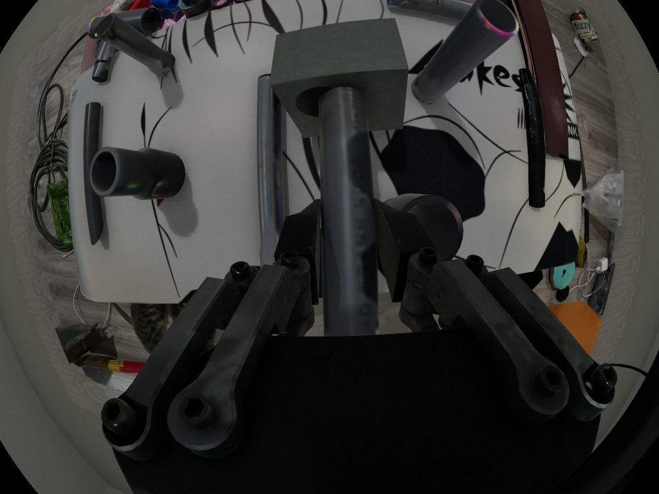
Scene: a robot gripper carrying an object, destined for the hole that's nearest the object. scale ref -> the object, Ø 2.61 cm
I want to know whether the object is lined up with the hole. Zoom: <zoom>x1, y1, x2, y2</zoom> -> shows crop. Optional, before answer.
<zoom>190, 30, 430, 270</zoom>
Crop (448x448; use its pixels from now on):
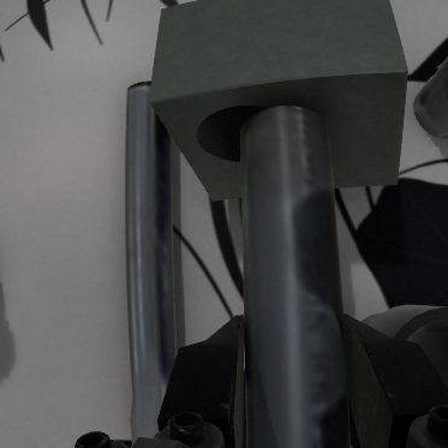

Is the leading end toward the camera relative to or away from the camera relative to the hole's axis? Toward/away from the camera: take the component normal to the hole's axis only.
Toward

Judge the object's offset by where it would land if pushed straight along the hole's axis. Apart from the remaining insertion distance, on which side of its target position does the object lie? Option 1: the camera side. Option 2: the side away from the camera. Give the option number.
1

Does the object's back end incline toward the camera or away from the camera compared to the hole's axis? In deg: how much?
Toward, 1°

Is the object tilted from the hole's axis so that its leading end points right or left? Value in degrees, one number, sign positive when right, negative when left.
0

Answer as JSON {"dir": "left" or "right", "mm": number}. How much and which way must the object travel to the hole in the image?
{"dir": "left", "mm": 11.6}

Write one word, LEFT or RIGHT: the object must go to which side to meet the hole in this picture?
LEFT
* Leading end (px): [284, 132]
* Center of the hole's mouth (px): [246, 135]
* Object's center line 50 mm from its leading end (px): [292, 283]
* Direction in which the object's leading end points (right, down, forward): [-0.03, -0.99, 0.11]
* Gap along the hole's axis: 2.6 mm
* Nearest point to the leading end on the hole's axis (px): [246, 142]
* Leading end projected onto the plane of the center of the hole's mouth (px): [283, 126]
